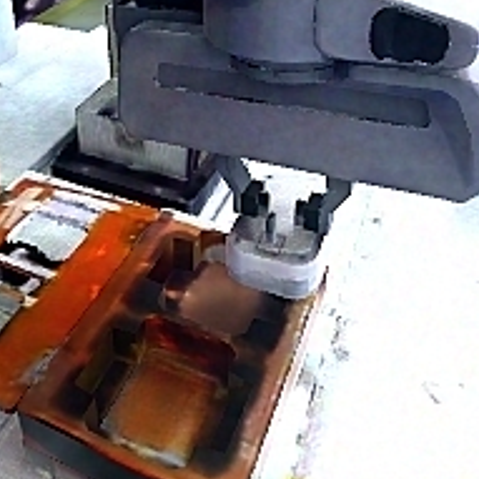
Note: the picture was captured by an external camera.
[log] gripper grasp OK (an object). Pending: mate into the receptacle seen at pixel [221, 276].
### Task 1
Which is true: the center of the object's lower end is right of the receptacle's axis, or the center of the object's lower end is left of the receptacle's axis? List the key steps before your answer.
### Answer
Leading end at (283, 249), receptacle at (221, 276)
Gap along the axis ≈ 31.4 mm
Pushed straight in, it lands at (280, 285)
Its miss has a component of 59.0 px right
Scale that way ≈ 1.52 px/mm
Offset = 59.0 / 1.52 = 38.8 mm
Answer: right
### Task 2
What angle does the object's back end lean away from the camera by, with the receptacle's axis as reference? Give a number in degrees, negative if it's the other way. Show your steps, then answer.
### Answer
If it were straight, the object would be seen about 47° from end-on
It's seen about 45° from end-on
Its back end leans 47 - 45 = 2° closer to the camera, so its leading end points farther from the camera
Answer: -2
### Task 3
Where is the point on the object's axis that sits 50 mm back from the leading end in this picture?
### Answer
(285, 189)
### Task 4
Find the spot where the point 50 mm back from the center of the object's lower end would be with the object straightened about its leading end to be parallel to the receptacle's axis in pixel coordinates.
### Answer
(290, 187)
